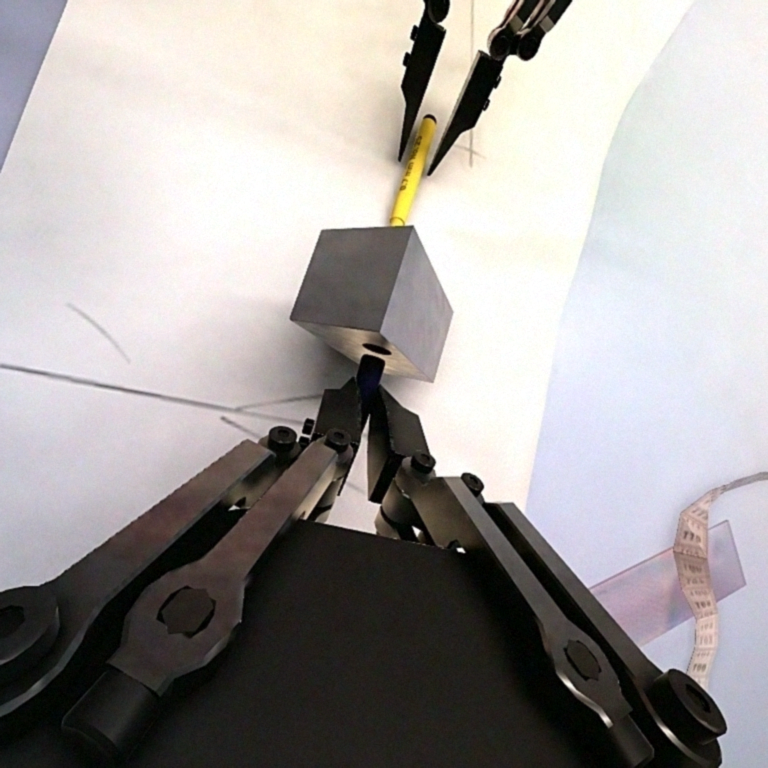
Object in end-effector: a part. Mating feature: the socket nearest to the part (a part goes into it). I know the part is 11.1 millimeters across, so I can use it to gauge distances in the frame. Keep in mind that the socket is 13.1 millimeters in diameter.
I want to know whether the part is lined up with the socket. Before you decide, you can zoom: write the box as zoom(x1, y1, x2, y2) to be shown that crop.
zoom(330, 340, 430, 440)
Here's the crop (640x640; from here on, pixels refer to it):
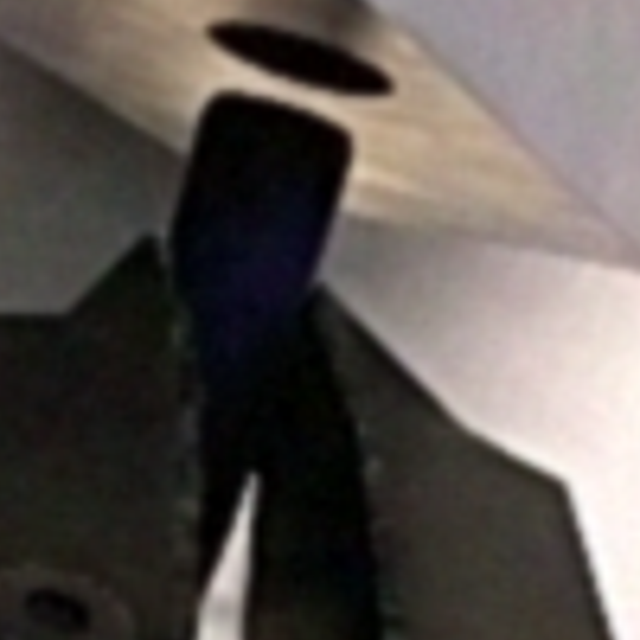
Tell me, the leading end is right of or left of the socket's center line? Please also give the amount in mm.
0.0 mm
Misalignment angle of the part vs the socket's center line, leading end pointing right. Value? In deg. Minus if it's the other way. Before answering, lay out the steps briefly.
Leading end at [282, 117]
10 mm back along its center line: [241, 253]
If it were straight, that would be at [239, 252]
The difference has a component of 1.6 px right
At about 14.5 px/mm, that's 1.6 / 14.5 = 0.1 mm
Its back end leans asin(0.1 / 10) = 1° that way, so its leading end points left
Answer: -1
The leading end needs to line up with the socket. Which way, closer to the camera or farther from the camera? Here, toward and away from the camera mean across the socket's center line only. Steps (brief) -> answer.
Leading end at [282, 117], socket at [300, 60]
Gap along the axis ≈ 2.4 mm
Pushed straight in, it lands at [292, 85]
Its miss has a component of 26.1 px farther from the camera
Scale that way ≈ 3.42 px/mm
Offset = 26.1 / 3.42 = 7.6 mm
Answer: Closer
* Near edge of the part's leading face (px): [287, 100]
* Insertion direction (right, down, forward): [0.29, -0.95, 0.14]
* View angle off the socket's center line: 76°
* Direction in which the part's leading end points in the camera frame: [0.28, -0.95, 0.13]
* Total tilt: 1°
